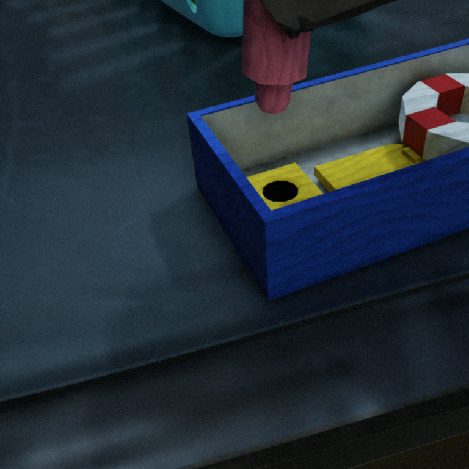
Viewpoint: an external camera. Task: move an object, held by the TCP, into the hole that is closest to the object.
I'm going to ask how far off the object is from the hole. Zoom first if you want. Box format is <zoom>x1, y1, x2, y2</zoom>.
<zoom>140, 0, 420, 280</zoom>
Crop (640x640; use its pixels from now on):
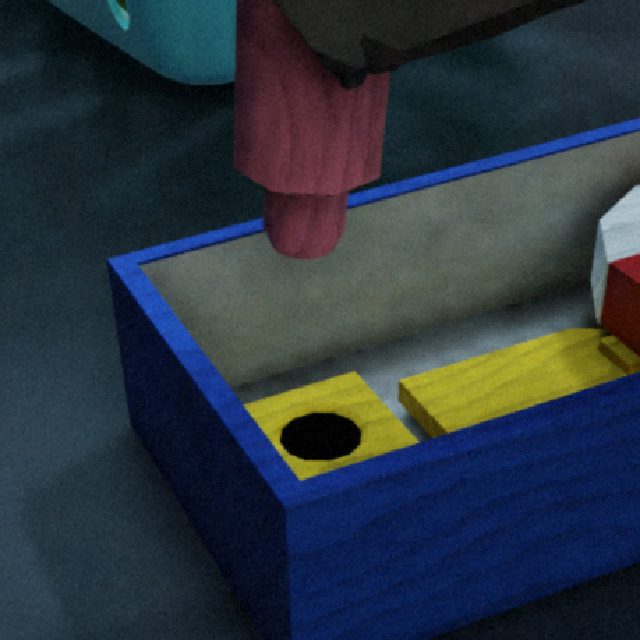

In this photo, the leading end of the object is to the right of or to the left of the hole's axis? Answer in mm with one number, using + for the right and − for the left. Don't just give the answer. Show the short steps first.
Leading end at (302, 244), hole at (320, 430)
Gap along the axis ≈ 29.2 mm
Pushed straight in, it lands at (308, 432)
Its miss has a component of 12.2 px to the left
Scale that way ≈ 7.2 px/mm
Offset = 12.2 / 7.2 = 1.7 mm
Answer: -1.7

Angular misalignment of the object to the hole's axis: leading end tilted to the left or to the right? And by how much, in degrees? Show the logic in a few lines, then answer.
Leading end at (302, 244)
20 mm back along its center line: (312, 87)
If it were straight, that would be at (298, 87)
The difference has a component of 14.3 px to the right
At about 8.84 px/mm, that's 14.3 / 8.84 = 1.6 mm
Its top leans asin(1.6 / 20) = 5° that way, so its leading end points to the left
Answer: 5 degrees left

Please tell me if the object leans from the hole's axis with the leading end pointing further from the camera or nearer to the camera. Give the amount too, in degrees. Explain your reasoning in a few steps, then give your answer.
If it were straight, the object would be seen about 61° from end-on
It's seen about 61° from end-on
Its top leans 61 - 61 = 0°
Answer: 0 degrees

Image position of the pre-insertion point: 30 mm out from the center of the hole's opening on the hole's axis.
(316, 237)

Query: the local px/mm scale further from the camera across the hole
4.4

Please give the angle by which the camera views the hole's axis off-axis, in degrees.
53

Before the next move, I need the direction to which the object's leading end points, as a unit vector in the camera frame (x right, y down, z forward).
[-0.01, 0.74, 0.67]

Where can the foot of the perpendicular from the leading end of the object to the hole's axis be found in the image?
(316, 243)
